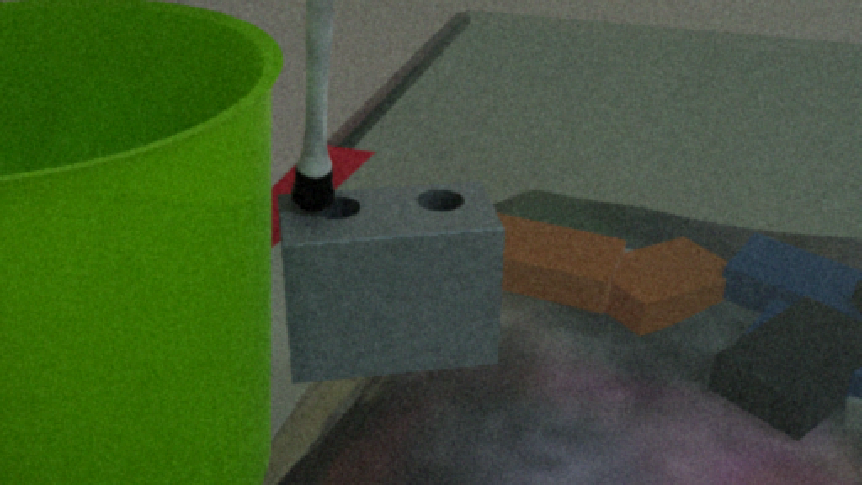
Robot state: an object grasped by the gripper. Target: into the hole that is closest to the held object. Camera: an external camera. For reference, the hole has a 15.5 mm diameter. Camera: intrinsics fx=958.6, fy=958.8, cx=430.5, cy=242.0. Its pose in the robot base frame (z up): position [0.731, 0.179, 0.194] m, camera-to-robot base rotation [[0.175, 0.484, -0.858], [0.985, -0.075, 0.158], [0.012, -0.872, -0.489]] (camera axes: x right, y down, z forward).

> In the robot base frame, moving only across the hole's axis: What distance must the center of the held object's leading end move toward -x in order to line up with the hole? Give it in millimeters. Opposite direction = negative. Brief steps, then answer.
Move to the right ≈ 7.3 mm, along [0.06, 1.00, 0.00]
Move further from the camera ≈ -1.5 mm, along [-1.00, 0.06, 0.00]
x: 7.3 × 0.06 + -1.5 × -1.0 = 1.9 mm
Answer: -1.9
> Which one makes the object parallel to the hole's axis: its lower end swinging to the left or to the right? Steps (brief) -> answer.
Lower end at (313, 198)
50 mm back along its center line: (318, 65)
If it were straight, that would be at (304, 46)
The difference has a component of 12.5 px to the right
At about 3.47 px/mm, that's 12.5 / 3.47 = 3.6 mm
Its rear end leans asin(3.6 / 50) = 4° that way, so its lower end points to the left
Answer: Right
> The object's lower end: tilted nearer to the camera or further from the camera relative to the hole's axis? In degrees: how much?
14 deg further
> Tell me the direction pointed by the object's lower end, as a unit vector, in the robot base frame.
[-0.25, -0.06, -0.97]
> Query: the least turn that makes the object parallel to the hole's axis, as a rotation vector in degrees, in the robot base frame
[3, -14, 0]
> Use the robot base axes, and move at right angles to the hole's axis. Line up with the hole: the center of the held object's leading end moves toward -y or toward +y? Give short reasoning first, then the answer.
Move to the right ≈ 7.3 mm, along [0.06, 1.00, 0.00]
Move further from the camera ≈ -1.5 mm, along [-1.00, 0.06, 0.00]
y: 7.3 × 1.0 + -1.5 × 0.06 = 7.2 mm
Answer: +y
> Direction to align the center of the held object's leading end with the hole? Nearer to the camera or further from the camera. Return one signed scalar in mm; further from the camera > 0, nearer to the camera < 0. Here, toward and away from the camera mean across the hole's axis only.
-1.5
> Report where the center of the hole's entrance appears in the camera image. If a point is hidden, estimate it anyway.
(336, 207)
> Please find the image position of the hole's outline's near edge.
(337, 219)
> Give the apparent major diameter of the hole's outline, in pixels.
48
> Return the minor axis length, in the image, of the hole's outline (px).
22
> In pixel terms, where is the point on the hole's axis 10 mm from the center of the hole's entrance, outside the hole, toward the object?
(335, 179)
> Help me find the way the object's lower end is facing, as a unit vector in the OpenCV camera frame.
[-0.11, 0.73, 0.68]
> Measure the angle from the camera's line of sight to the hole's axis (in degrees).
63
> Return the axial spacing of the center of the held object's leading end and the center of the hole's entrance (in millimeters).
3.0
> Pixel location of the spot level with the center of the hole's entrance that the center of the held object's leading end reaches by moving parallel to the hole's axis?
(313, 206)
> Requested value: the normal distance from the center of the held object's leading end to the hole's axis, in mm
7.4
